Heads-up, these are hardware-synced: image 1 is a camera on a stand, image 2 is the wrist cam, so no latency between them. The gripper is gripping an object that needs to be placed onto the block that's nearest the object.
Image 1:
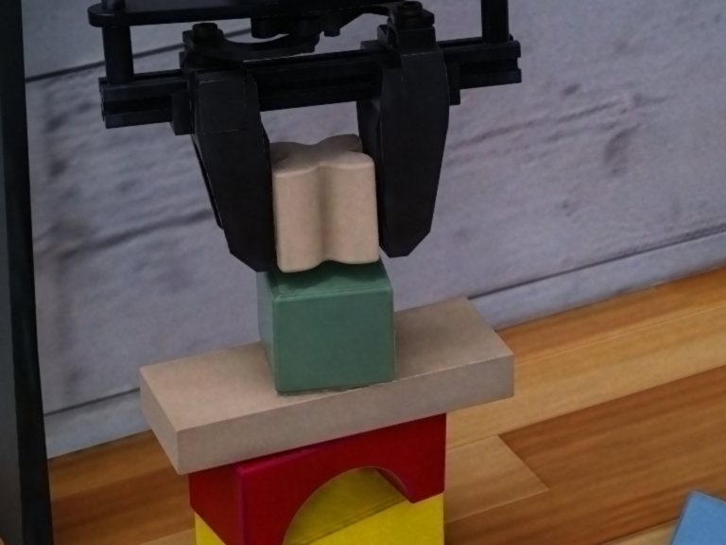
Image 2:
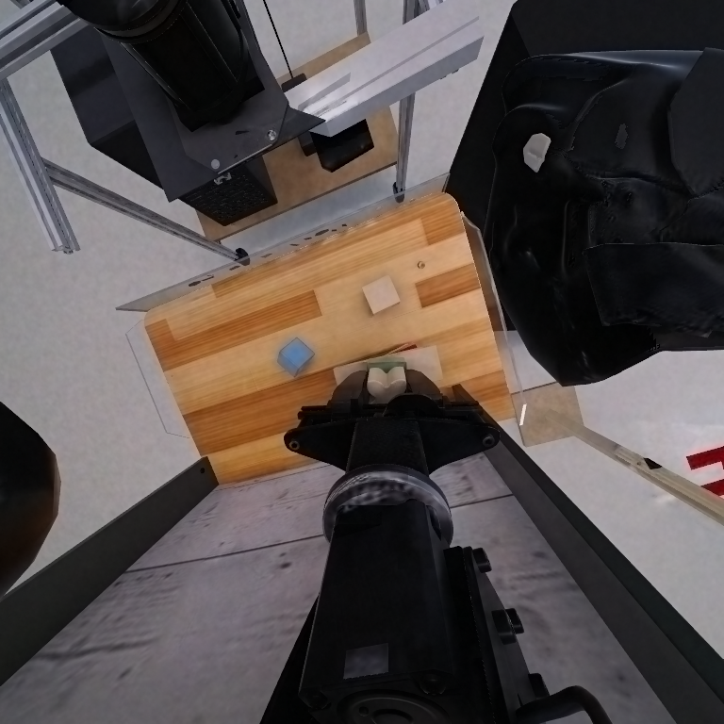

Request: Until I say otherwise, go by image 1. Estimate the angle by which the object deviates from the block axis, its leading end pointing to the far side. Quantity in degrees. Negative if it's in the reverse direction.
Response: -10
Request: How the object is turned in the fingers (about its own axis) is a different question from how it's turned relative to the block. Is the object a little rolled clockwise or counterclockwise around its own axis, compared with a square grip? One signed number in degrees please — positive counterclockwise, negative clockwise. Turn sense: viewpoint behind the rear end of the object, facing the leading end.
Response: -1
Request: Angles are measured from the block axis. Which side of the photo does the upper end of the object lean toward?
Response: The left.
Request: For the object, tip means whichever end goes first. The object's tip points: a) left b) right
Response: b
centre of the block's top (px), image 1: (322, 260)
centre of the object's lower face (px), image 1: (323, 251)
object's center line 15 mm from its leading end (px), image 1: (319, 192)
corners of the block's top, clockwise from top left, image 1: (254, 236), (369, 224), (392, 284), (272, 297)
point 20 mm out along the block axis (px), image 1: (320, 187)
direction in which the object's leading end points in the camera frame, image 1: [0.05, 0.93, 0.36]
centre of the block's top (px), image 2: (387, 381)
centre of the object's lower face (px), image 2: (386, 382)
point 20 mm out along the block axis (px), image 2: (387, 388)
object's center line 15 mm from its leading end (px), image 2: (386, 391)
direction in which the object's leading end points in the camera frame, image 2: [0.09, -0.31, 0.94]
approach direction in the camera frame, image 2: [0.11, -0.14, 0.98]
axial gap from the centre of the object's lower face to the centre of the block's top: 2.4 mm
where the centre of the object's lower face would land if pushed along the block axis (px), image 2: (386, 381)
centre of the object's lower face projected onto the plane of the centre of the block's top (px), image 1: (323, 260)
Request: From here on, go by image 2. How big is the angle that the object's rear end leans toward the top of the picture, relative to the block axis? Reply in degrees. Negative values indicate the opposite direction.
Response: -10
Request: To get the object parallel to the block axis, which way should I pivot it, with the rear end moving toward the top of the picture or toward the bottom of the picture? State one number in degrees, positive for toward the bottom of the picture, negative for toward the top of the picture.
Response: -10
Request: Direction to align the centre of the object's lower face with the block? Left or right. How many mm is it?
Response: 0.3 mm right
